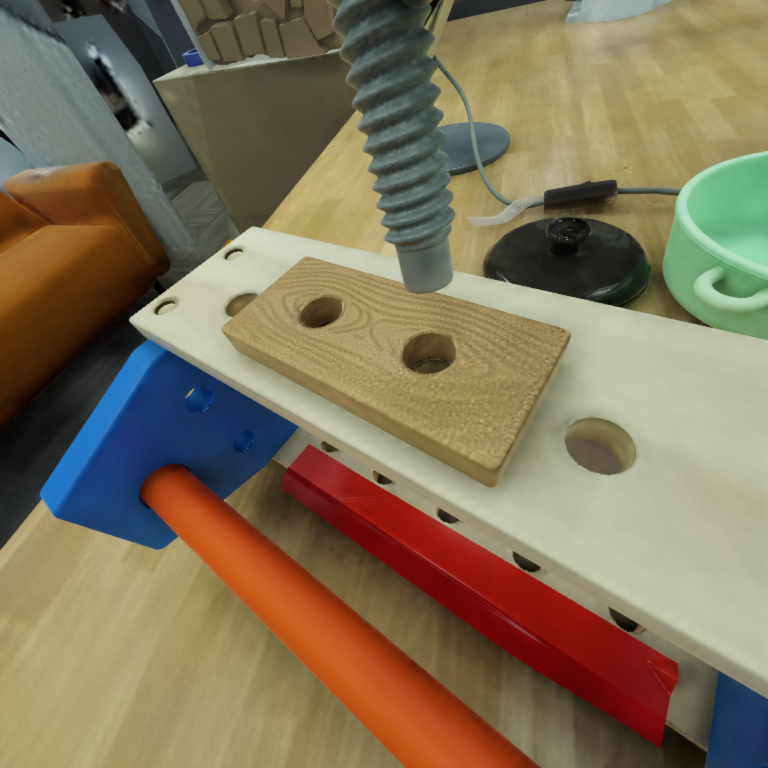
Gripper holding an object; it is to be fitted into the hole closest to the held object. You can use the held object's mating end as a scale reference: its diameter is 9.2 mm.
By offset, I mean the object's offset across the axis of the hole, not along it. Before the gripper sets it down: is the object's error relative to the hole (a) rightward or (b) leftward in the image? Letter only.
a
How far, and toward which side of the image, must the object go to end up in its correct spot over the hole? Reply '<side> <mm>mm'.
left 1.6mm
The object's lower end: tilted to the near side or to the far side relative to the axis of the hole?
Near side
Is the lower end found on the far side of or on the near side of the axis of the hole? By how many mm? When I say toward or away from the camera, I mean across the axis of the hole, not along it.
Near side, 7.3 mm
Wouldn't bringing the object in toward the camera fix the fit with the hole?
No
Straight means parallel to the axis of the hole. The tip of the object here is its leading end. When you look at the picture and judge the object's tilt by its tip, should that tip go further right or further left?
The tip should go further left.
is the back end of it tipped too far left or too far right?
left
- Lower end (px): (429, 283)
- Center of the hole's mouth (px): (428, 351)
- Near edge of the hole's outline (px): (431, 372)
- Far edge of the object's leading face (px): (428, 273)
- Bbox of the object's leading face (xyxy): [405, 272, 453, 295]
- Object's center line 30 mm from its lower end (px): (387, 49)
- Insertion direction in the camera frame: [0.19, 0.60, 0.78]
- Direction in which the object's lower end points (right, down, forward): [0.25, 0.75, 0.61]
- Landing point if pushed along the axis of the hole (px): (438, 373)
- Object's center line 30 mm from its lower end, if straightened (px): (404, 48)
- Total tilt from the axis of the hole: 13.5°
